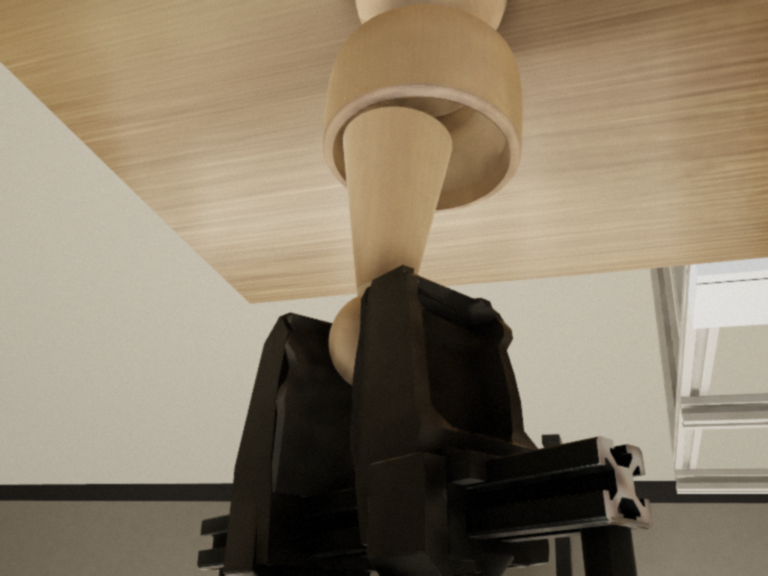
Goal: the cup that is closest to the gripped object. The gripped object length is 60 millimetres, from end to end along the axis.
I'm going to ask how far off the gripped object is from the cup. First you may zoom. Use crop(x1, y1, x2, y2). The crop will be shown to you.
crop(130, 0, 520, 390)
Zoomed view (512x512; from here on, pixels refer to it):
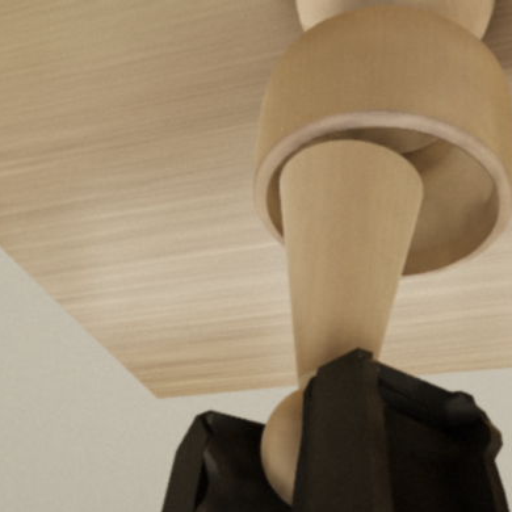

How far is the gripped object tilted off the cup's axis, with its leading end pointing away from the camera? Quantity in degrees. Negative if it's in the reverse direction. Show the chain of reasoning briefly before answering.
If it were straight, the gripped object would be seen about 50° from end-on
It's seen about 51° from end-on
Its tail end leans 51 - 50 = 1° further from the camera, so its leading end points nearer to the camera
Answer: -1

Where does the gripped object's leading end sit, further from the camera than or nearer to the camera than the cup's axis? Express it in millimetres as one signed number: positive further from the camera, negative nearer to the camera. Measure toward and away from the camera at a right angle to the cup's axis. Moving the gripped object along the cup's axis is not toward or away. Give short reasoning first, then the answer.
Leading end at [351, 188], cup at [381, 208]
Gap along the axis ≈ 2.8 mm
Pushed straight in, it lands at [352, 175]
Its miss has a component of 30.2 px nearer to the camera
Scale that way ≈ 3.63 px/mm
Offset = 30.2 / 3.63 = 8.3 mm
Answer: -8.3
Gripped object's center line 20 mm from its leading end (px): [342, 284]
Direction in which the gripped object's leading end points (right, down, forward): [0.08, -0.88, 0.47]
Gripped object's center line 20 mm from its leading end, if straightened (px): [343, 283]
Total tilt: 1°
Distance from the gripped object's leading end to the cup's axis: 10.1 mm
